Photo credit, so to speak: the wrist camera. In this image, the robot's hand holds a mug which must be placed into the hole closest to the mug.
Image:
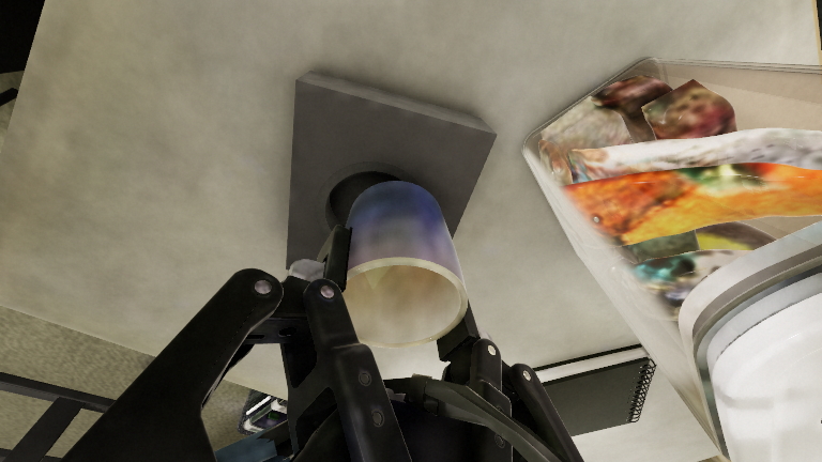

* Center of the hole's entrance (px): [373, 215]
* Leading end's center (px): [395, 218]
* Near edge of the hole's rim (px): [372, 171]
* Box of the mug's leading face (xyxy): [351, 179, 440, 251]
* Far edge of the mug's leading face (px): [395, 251]
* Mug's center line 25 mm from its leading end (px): [396, 246]
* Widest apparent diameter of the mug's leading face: 89 px
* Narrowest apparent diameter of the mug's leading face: 72 px
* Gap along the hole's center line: 0.0085 m
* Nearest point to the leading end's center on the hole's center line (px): [373, 222]
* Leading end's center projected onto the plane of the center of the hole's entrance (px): [395, 211]

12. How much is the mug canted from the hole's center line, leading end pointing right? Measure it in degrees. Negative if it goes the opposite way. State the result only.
1

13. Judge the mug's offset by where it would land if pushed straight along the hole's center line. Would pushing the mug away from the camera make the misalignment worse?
No

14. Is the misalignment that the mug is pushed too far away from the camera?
No

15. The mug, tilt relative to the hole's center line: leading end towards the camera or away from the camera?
Towards

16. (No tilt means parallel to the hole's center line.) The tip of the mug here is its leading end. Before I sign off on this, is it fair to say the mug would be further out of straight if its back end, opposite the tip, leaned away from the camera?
Yes
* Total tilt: 4°
